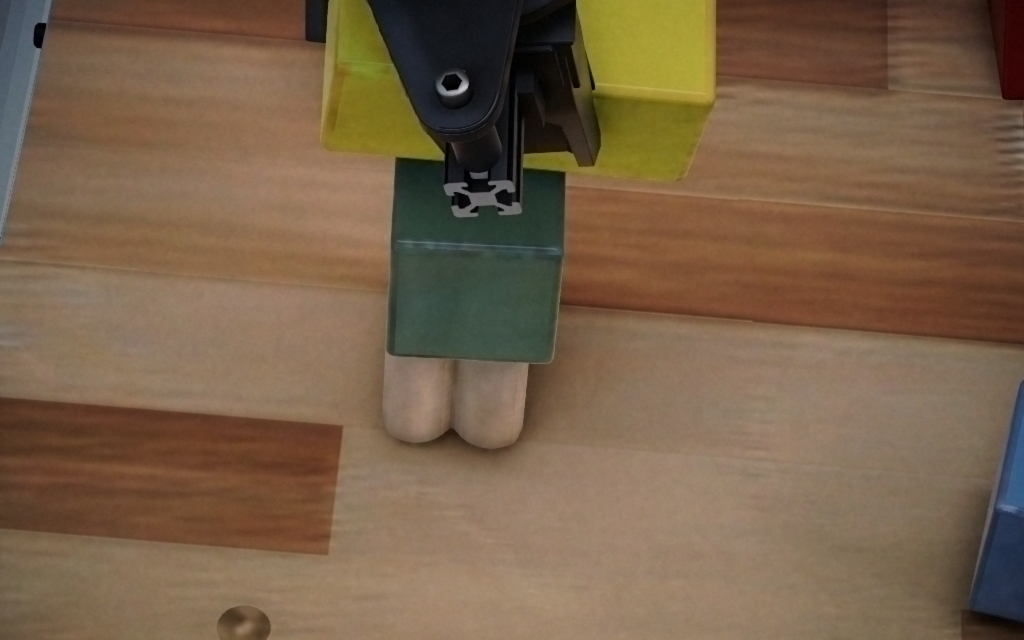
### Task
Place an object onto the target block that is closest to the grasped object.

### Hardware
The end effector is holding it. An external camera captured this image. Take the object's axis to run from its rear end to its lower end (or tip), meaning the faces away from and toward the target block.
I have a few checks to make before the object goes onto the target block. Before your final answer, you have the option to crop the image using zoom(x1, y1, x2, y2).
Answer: zoom(140, 0, 720, 580)
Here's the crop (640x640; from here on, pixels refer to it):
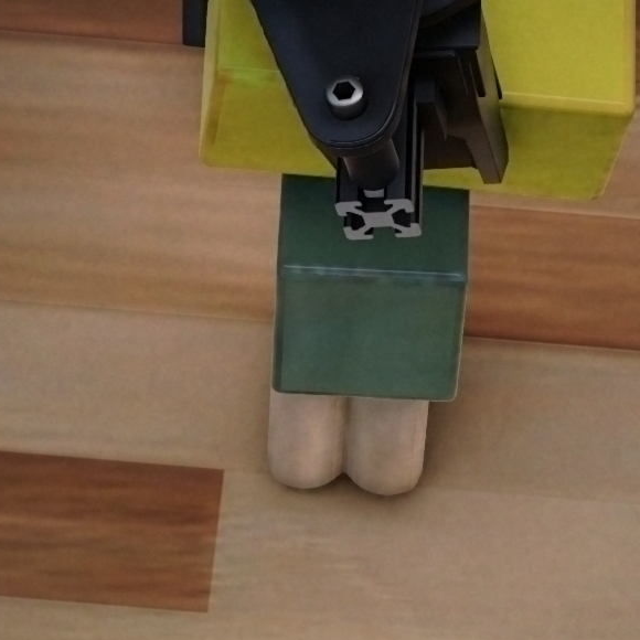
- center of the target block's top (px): [375, 202]
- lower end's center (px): [403, 102]
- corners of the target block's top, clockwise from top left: [284, 125], [472, 136], [469, 282], [274, 270]
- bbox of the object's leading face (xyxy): [197, 1, 602, 205]
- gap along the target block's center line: 6.8 mm
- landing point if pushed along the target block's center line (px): [400, 133]
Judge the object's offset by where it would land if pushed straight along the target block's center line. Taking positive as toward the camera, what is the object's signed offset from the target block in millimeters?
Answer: -14.3 mm
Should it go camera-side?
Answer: Yes.
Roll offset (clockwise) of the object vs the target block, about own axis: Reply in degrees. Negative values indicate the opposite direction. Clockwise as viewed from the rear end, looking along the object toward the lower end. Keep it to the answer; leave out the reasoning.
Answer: -1
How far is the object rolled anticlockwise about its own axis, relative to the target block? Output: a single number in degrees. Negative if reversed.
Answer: 1
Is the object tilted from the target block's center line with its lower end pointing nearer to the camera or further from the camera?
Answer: further
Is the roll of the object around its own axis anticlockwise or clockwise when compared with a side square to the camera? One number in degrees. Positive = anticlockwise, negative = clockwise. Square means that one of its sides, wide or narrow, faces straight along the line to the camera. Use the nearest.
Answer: 12
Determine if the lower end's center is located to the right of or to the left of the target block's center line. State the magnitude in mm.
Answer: right, 3.0 mm
